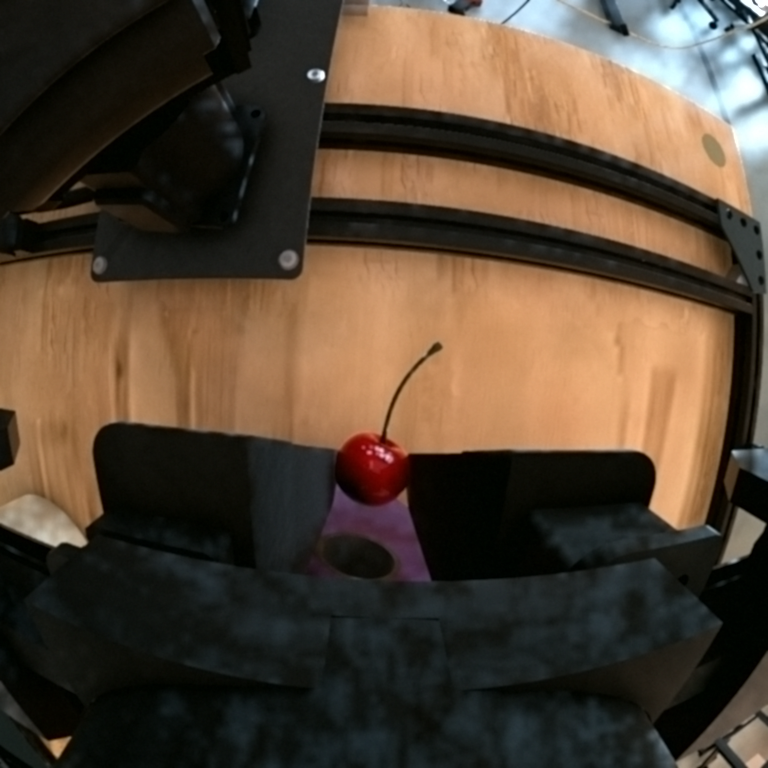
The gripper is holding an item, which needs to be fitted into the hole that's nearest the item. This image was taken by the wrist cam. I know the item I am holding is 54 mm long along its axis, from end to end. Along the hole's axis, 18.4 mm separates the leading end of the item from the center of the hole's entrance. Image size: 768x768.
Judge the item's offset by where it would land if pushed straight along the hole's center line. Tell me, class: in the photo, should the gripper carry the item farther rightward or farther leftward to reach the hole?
It should carry it farther rightward.
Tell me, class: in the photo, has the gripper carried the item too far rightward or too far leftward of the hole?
It has carried it too far leftward.
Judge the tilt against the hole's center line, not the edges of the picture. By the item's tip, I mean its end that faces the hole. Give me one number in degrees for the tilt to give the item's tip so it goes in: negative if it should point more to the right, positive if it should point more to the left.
-11°
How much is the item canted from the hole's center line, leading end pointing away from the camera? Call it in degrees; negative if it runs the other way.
1
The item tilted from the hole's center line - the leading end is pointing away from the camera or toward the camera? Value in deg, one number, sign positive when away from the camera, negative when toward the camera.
1
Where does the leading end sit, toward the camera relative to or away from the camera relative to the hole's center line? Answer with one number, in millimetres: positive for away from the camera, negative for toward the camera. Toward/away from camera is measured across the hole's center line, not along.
3.6
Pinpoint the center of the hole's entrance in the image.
(358, 555)
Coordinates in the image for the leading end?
(358, 497)
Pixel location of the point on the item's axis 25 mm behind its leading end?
(391, 427)
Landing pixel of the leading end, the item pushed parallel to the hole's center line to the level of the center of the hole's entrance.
(347, 547)
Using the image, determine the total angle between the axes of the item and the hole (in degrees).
11
